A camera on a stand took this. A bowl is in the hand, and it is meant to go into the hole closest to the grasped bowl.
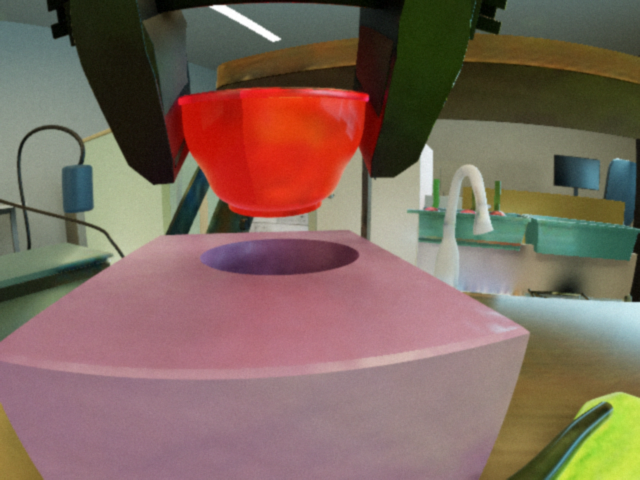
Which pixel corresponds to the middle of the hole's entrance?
(279, 252)
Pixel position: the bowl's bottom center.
(275, 202)
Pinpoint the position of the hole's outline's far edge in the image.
(278, 238)
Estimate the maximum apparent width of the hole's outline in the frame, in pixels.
158
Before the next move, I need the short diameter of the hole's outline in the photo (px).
36
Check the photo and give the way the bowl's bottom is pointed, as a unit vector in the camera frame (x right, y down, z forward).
[-0.02, 0.92, 0.39]
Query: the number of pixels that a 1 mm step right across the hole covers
3.5
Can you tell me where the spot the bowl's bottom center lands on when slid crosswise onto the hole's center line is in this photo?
(278, 201)
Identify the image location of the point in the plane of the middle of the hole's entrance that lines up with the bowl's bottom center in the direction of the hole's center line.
(276, 255)
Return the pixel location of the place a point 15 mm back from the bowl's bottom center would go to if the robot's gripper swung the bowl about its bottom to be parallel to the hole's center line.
(275, 146)
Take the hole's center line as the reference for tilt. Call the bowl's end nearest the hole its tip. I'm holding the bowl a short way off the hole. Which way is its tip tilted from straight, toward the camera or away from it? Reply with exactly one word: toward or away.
away
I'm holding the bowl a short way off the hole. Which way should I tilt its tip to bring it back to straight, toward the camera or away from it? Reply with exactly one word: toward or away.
toward
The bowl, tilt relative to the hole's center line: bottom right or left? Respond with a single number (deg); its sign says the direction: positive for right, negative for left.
1.0
